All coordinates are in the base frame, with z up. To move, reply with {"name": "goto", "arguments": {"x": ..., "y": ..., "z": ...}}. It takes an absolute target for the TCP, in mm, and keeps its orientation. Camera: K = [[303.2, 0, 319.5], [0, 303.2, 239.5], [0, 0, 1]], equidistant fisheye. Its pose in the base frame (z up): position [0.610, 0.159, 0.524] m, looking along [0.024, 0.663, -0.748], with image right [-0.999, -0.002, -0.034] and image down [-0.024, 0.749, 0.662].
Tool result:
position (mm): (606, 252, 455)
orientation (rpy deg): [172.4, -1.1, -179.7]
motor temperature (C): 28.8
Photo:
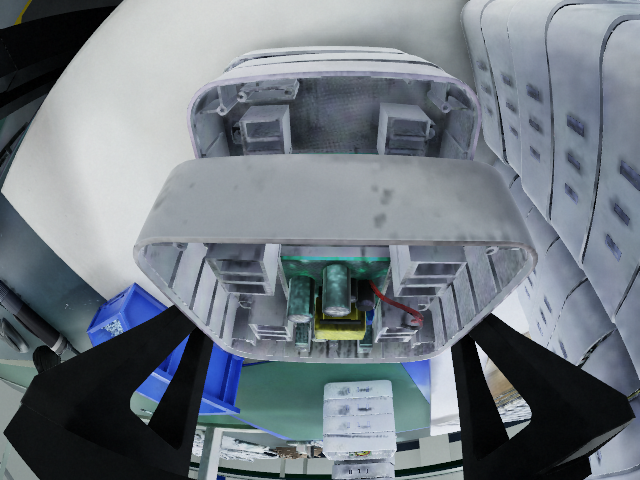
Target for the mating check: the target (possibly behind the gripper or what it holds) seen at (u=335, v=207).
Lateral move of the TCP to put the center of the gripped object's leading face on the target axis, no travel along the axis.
{"name": "goto", "arguments": {"x": 606, "y": 239, "z": 455}}
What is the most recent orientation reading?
[172.4, -1.1, -179.7]
